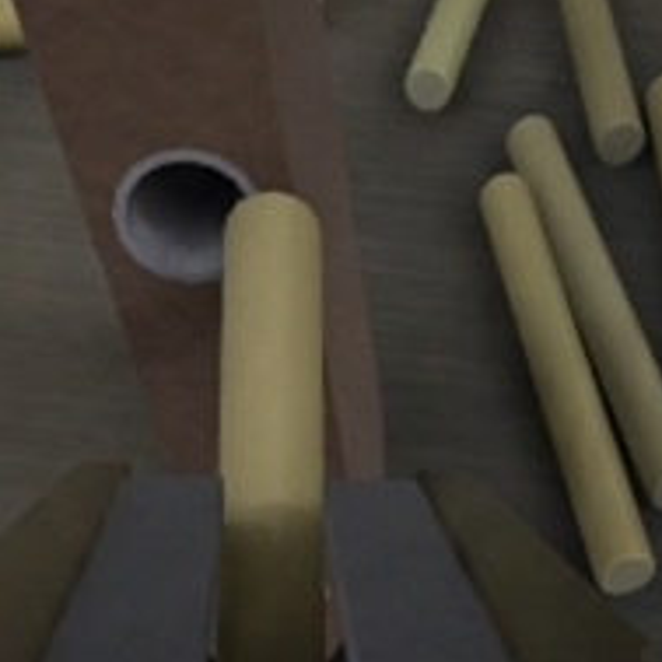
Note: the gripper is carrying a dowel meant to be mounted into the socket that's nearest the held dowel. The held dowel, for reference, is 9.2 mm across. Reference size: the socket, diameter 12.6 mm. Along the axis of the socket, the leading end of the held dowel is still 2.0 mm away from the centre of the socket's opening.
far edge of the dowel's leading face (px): (270, 267)
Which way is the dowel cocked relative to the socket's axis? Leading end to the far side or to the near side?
near side
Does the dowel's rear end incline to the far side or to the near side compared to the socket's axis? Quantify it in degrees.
far side, 4 deg
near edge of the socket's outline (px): (189, 159)
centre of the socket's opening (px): (189, 218)
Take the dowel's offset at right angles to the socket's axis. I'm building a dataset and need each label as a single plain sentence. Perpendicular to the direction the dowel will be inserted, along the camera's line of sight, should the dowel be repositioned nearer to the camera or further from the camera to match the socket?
It should be repositioned further from the camera.
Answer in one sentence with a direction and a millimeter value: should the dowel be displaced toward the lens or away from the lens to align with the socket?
It should be displaced 1.0 mm away from the lens.
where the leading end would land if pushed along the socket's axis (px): (273, 215)
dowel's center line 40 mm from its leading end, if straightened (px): (268, 543)
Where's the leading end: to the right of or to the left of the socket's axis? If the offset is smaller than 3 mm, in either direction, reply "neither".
right
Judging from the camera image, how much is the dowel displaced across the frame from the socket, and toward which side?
8.3 mm toward the right
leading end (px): (272, 229)
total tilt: 4 deg
